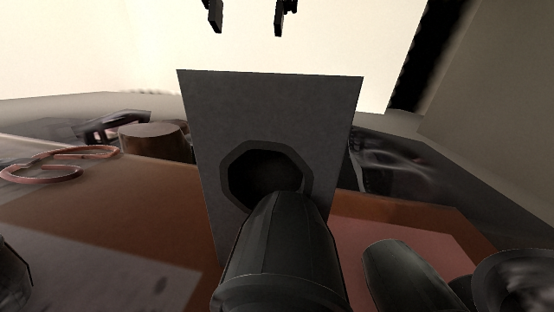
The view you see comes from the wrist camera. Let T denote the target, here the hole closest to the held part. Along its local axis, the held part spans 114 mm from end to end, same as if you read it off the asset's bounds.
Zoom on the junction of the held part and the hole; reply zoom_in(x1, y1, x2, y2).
zoom_in(140, 22, 430, 312)
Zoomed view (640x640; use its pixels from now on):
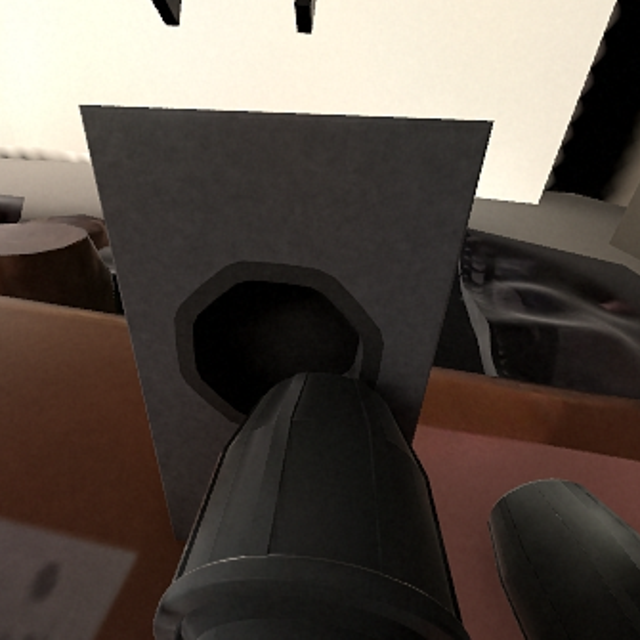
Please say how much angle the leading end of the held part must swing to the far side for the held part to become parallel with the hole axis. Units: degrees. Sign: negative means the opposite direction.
1
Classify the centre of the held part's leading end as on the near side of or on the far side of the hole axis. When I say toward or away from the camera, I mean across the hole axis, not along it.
Far side
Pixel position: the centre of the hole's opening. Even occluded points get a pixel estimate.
(275, 358)
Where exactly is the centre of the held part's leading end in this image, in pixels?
(324, 421)
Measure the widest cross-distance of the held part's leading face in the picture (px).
134
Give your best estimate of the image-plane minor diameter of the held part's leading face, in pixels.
97
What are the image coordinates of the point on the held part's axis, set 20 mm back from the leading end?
(319, 495)
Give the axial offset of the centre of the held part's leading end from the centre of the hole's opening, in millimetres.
1
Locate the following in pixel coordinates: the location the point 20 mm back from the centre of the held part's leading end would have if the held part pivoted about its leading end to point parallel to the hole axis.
(319, 494)
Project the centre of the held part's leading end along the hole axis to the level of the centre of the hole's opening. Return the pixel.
(324, 417)
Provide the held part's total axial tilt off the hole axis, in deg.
1
